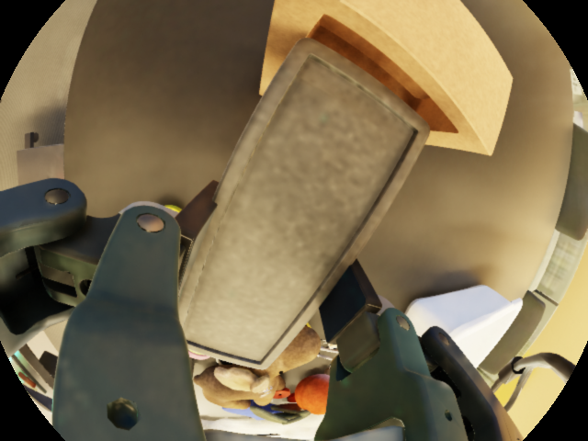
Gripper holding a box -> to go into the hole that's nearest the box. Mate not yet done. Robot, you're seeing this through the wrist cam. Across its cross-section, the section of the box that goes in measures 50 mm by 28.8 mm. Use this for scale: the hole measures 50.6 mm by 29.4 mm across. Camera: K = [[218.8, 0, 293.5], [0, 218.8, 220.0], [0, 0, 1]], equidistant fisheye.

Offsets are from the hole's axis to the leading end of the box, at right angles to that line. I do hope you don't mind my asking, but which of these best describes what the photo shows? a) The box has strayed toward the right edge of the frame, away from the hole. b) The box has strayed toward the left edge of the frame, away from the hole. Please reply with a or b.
b

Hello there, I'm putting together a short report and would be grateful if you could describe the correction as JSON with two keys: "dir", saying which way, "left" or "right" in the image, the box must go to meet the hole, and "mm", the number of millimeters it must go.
{"dir": "right", "mm": 4.6}

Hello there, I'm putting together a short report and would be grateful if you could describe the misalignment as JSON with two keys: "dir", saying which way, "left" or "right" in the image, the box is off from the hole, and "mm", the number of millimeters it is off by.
{"dir": "left", "mm": 4.6}

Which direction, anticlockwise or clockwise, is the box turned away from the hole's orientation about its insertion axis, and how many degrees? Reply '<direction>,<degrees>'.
anticlockwise,2.7

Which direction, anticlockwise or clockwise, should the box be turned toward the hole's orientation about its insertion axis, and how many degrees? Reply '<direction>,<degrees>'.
clockwise,2.7

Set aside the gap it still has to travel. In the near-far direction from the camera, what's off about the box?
It's too far from the camera.
